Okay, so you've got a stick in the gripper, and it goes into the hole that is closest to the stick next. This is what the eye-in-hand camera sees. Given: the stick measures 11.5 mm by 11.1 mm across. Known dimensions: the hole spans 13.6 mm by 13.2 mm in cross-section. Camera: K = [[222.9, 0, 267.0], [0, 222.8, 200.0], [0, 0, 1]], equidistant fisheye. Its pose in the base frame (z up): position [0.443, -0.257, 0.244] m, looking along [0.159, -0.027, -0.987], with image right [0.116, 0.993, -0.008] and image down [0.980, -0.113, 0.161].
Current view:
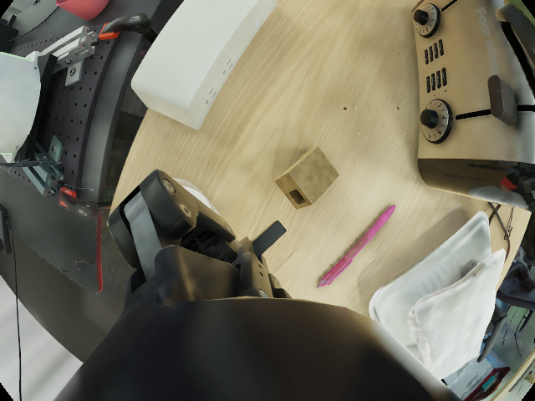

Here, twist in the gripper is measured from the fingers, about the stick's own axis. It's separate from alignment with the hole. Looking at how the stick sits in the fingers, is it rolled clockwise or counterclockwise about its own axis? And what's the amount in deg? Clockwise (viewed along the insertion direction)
Hard to tell from this view: probably between 11 degrees clockwise and 21 degrees counterclockwise. A closer look or another angle would help.
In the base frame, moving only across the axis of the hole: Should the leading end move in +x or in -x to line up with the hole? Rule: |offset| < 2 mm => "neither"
-x
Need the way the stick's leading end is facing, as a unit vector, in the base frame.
[-0.45, 0.77, -0.45]
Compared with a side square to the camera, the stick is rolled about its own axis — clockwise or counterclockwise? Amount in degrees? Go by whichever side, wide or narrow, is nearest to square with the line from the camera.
Hard to tell from this view: somewhere between 29 degrees clockwise and 3 degrees counterclockwise. A closer look or another angle would help.
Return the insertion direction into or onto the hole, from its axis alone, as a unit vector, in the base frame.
[-0.44, 0.72, -0.54]
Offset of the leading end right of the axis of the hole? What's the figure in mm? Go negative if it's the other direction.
+6.8
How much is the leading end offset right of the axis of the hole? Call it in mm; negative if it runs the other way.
+6.8
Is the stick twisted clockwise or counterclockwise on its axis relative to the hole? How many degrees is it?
Unclear from this view: probably between 12 degrees clockwise and 20 degrees counterclockwise. A closer look or another angle would help.
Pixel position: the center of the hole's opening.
(297, 197)
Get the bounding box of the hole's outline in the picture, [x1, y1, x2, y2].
[288, 188, 306, 204]
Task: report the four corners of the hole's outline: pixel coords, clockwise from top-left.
(288, 192), (296, 188), (306, 201), (297, 204)
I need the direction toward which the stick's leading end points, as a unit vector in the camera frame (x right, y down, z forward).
[0.71, -0.60, 0.35]
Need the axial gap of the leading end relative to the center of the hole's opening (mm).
29.6 mm
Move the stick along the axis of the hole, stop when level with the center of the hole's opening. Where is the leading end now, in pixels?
(303, 202)
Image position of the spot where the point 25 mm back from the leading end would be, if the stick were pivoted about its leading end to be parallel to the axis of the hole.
(258, 247)
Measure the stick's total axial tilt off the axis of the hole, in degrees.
6 degrees
